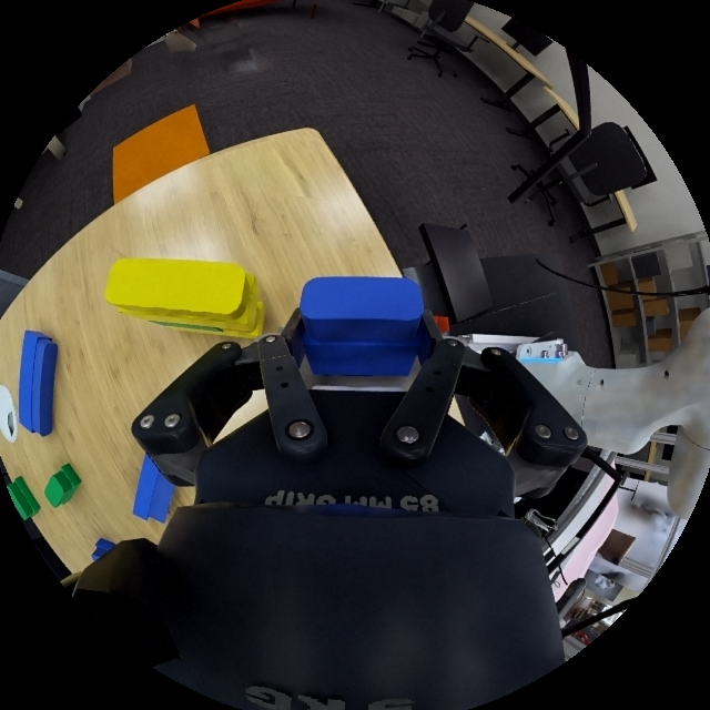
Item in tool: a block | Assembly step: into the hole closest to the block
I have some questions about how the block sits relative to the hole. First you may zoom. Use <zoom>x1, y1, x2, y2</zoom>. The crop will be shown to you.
<zoom>250, 230, 450, 430</zoom>
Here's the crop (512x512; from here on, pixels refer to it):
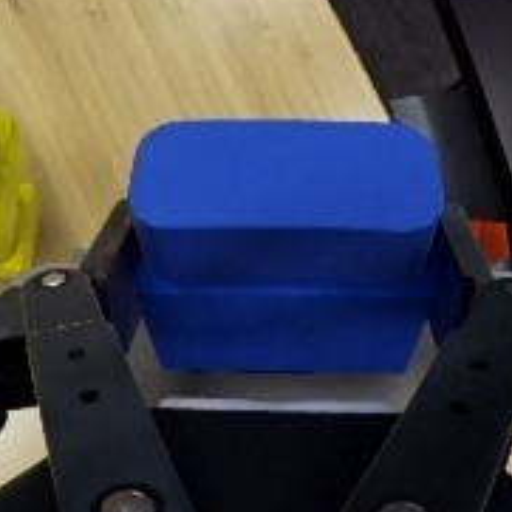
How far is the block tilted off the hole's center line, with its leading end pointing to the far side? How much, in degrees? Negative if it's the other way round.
+3
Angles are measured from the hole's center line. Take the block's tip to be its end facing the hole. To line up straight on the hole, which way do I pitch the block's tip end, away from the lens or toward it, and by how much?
Toward the lens, 3°
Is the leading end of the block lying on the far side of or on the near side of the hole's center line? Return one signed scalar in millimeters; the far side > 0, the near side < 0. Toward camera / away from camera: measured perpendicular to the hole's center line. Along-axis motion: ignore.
-3.6
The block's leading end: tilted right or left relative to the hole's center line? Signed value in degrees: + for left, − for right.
-1
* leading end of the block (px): [284, 317]
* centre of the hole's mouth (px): [283, 318]
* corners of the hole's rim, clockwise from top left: [171, 268], [396, 271], [407, 374], [158, 371]
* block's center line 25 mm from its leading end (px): [284, 265]
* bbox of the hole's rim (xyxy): [158, 268, 407, 374]
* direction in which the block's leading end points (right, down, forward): [0.02, 0.48, 0.88]
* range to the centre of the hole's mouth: 18.0 cm
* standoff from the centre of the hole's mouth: 6.2 mm
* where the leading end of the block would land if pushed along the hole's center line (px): [284, 330]
